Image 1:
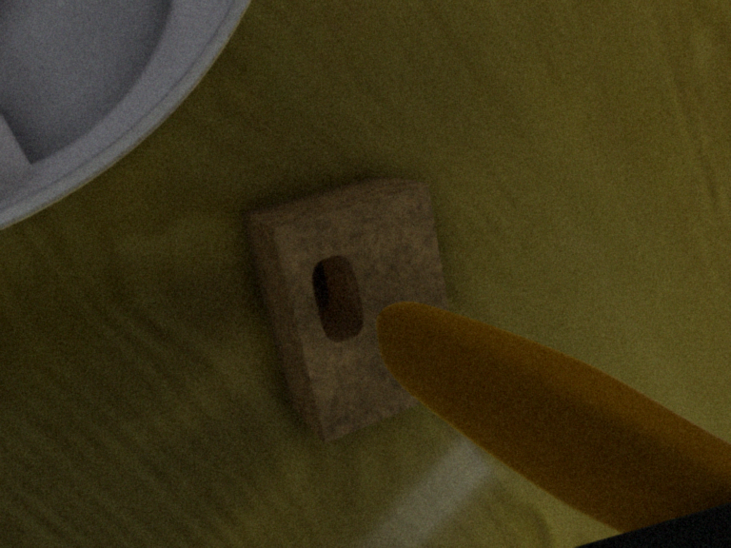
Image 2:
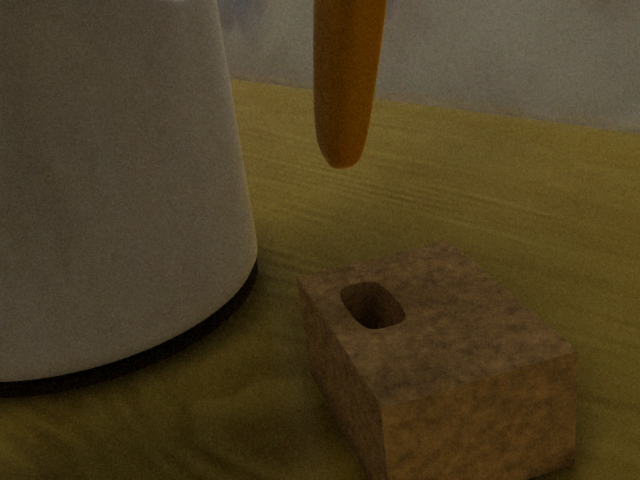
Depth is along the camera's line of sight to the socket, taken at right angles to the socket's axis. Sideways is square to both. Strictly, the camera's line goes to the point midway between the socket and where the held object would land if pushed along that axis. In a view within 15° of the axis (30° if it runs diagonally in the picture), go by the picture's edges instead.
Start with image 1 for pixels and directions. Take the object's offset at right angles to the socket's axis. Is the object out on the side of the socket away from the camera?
No

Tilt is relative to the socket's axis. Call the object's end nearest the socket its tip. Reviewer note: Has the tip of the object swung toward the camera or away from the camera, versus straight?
The tip has swung 10° toward the camera.

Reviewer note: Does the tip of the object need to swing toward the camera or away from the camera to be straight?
The tip needs to swing 10° away from the camera.

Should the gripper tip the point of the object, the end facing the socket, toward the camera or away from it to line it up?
Away from it
